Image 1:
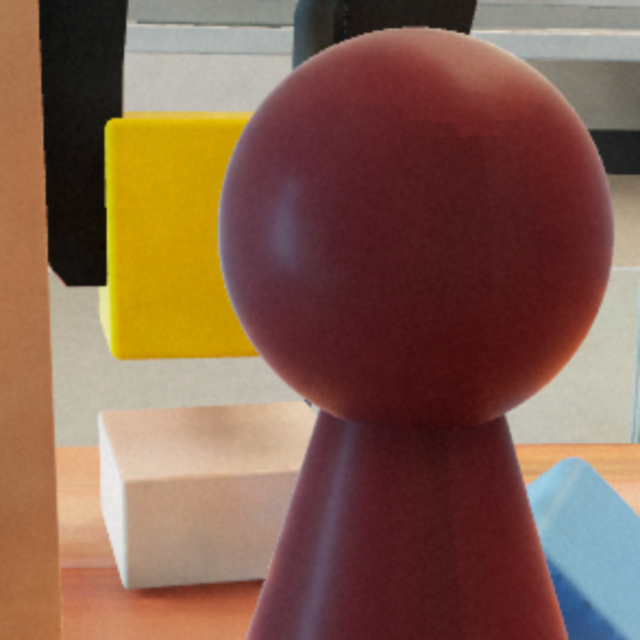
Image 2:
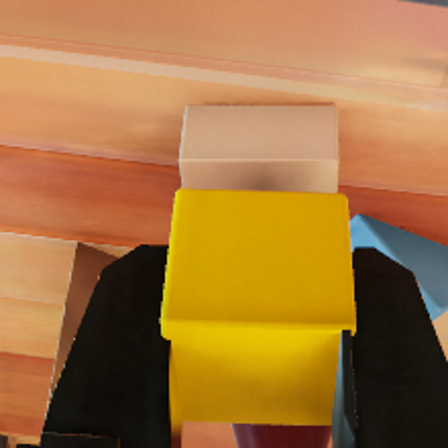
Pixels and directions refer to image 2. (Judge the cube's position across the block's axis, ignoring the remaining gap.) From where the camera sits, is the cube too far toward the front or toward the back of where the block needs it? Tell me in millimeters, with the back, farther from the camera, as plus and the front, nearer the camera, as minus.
-5 mm
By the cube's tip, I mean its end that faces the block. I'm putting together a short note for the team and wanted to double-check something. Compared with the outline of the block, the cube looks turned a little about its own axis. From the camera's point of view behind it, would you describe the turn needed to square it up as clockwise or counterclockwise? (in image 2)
Counterclockwise
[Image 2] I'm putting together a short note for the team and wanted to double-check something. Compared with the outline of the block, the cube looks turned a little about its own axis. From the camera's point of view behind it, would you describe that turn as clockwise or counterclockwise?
Clockwise
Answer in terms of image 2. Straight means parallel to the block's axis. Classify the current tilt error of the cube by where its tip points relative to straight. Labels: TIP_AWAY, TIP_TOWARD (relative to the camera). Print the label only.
TIP_AWAY
